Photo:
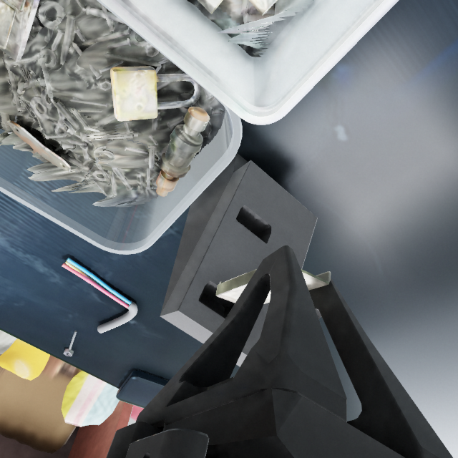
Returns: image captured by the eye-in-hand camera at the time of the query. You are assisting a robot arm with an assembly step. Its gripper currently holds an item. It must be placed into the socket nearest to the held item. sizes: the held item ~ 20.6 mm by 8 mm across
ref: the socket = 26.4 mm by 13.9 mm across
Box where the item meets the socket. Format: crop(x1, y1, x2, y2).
crop(150, 190, 380, 420)
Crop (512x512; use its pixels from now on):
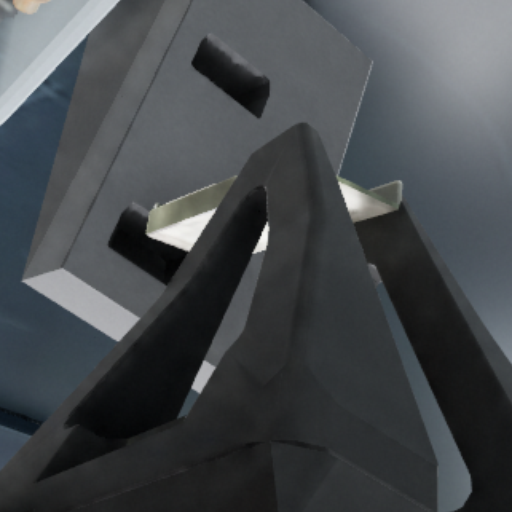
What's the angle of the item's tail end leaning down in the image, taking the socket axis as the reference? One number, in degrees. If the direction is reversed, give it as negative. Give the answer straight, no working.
-1
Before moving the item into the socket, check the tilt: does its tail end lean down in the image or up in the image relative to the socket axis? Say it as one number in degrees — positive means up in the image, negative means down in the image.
1
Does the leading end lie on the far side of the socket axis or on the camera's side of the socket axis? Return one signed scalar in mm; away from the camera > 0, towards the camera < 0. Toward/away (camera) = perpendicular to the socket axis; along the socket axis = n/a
-6
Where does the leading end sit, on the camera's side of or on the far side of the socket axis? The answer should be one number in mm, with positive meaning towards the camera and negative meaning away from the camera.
6
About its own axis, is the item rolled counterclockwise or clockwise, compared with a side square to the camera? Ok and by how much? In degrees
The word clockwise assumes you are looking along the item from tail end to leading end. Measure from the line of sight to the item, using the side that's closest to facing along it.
Clockwise, 34°
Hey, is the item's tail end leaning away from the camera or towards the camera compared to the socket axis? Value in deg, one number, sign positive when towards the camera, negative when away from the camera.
0
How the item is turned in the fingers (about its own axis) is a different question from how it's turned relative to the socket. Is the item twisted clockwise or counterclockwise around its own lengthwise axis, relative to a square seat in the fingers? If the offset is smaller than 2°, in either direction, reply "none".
Counterclockwise
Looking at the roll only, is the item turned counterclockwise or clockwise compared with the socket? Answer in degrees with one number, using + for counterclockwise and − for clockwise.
13
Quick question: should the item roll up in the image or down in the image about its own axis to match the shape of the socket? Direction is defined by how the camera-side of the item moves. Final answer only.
Up
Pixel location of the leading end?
(185, 233)
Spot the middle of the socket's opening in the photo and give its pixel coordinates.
(159, 249)
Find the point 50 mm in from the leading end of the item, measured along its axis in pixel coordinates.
(342, 178)
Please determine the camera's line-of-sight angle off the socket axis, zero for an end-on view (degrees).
34°
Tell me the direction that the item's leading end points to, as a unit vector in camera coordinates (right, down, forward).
[-0.56, 0.33, 0.76]
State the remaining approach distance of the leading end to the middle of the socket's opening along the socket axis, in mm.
21 mm
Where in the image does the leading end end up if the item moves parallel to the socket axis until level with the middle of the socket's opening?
(137, 247)
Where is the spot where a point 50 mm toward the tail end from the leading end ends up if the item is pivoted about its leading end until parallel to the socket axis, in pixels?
(343, 185)
